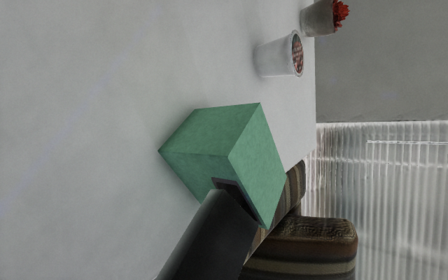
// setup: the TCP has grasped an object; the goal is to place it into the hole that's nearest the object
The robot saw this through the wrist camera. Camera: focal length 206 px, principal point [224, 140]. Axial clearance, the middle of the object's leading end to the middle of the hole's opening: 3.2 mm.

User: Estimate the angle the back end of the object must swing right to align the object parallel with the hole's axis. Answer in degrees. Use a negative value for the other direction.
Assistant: 1
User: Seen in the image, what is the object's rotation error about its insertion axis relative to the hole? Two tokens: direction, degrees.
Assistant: anticlockwise 16
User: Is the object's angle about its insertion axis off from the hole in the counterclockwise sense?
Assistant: Yes.
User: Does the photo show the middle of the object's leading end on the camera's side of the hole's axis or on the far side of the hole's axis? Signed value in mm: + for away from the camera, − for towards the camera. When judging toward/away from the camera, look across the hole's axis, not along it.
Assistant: 0.2
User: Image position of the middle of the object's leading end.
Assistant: [234, 206]
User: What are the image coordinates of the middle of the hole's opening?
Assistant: [236, 202]
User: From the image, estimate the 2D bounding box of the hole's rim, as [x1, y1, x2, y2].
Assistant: [213, 181, 258, 221]
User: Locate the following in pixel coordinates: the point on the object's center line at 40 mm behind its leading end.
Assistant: [202, 270]
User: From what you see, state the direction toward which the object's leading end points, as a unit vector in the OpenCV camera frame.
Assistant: [0.47, -0.69, 0.55]
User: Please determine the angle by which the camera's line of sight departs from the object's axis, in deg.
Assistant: 70°
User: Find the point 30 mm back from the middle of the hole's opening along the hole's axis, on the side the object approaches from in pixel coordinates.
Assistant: [215, 247]
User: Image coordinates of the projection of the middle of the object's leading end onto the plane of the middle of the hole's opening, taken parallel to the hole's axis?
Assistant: [236, 202]
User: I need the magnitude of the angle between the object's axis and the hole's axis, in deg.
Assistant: 2°
